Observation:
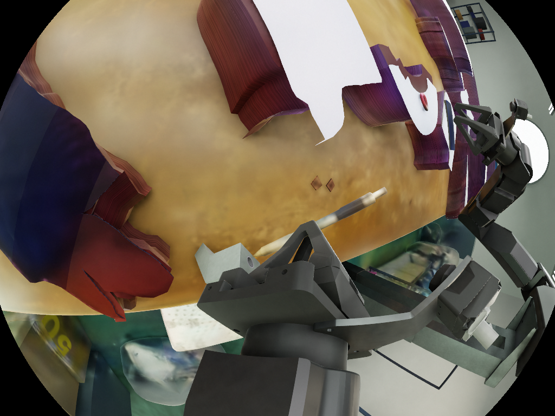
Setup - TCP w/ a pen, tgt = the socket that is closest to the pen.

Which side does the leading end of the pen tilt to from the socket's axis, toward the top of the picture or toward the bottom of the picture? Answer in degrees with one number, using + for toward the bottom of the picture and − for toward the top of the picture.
2
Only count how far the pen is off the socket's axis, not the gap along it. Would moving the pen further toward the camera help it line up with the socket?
Yes
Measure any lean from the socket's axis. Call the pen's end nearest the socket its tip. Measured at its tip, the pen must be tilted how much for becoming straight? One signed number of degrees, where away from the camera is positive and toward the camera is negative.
-8°
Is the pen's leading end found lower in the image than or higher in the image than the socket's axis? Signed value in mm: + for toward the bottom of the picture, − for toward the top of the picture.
-4
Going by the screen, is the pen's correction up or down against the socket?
The correction is down on the screen.
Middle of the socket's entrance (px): [250, 262]
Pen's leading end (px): [252, 256]
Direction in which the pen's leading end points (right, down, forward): [-0.83, 0.46, 0.32]
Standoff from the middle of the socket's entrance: 1 mm
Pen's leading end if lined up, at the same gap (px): [251, 261]
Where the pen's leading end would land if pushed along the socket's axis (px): [252, 256]
